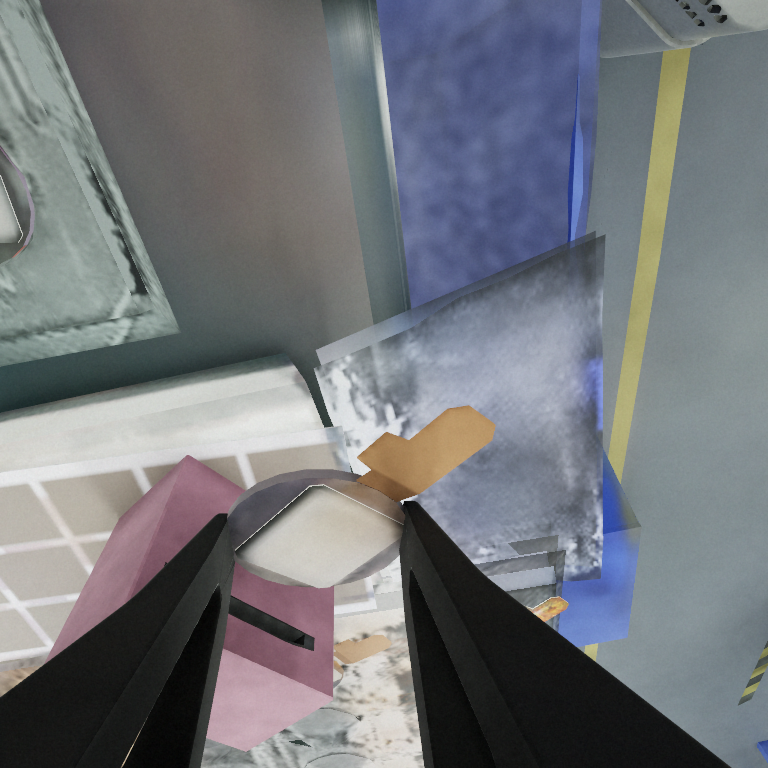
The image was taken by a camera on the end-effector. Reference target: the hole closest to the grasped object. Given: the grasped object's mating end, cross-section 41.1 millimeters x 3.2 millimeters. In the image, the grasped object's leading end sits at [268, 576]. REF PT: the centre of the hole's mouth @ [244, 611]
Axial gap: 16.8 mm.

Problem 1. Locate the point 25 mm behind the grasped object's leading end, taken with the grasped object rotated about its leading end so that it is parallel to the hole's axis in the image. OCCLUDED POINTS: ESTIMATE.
[339, 522]

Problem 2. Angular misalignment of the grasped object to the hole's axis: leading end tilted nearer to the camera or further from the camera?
Further

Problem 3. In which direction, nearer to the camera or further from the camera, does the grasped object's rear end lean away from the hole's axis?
Nearer

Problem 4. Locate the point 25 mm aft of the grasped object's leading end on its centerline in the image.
[329, 527]

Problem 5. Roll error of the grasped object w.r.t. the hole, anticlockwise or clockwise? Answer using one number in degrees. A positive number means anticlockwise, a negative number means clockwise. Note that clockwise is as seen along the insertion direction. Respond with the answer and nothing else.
5.2

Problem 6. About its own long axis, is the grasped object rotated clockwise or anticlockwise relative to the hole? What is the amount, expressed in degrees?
Anticlockwise, 5.2°

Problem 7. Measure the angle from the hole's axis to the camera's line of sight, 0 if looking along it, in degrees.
45.4°

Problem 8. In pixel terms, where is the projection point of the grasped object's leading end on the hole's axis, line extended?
[286, 580]

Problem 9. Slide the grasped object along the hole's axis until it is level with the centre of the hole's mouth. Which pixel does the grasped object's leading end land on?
[226, 608]

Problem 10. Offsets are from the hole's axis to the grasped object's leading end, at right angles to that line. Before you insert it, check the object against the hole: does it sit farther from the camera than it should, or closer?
Closer

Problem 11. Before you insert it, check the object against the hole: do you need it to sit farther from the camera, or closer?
Farther

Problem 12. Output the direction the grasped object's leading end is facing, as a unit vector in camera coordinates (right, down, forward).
[-0.65, 0.61, 0.45]
